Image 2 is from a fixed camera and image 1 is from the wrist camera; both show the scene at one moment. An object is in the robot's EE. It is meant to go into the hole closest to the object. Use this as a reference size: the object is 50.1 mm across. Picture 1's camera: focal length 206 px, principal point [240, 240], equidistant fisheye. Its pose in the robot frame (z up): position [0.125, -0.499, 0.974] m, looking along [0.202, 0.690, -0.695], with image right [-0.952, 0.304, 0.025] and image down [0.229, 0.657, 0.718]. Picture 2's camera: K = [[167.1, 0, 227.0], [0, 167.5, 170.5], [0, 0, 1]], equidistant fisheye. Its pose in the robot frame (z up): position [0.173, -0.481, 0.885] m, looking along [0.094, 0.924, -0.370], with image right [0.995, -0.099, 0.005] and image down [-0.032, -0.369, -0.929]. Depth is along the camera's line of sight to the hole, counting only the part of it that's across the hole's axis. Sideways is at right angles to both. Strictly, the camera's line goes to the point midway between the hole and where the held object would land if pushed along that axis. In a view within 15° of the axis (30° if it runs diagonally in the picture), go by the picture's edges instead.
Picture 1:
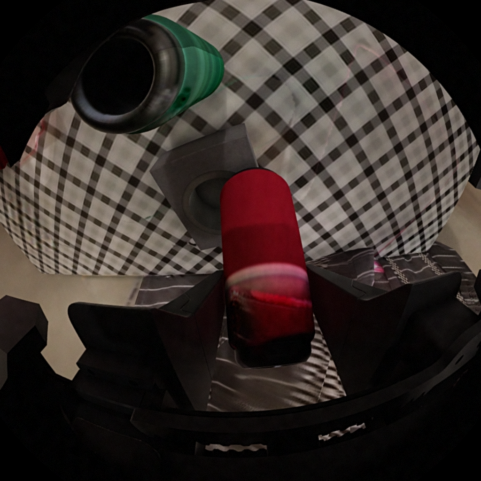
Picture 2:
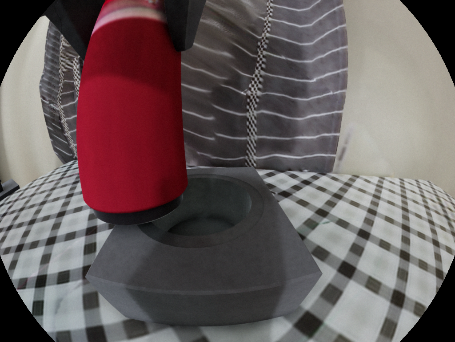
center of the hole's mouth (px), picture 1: [221, 206]
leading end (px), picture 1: [254, 191]
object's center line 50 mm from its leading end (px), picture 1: [262, 247]
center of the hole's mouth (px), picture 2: [198, 199]
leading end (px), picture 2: [137, 201]
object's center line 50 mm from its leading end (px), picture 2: [129, 90]
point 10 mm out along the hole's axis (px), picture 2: [196, 180]
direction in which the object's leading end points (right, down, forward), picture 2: [-0.01, 0.97, 0.26]
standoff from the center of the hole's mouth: 3.1 mm
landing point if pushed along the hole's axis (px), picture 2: [139, 206]
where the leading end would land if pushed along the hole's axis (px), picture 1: [254, 189]
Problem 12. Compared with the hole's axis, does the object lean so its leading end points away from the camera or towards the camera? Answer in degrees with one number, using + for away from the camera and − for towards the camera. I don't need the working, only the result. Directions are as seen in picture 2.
-6
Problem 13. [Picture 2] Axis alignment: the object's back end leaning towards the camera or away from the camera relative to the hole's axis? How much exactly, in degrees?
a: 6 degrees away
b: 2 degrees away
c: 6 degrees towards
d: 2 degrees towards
a
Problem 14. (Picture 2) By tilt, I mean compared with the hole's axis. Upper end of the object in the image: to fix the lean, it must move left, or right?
left
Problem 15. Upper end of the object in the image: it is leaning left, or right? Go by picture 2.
right
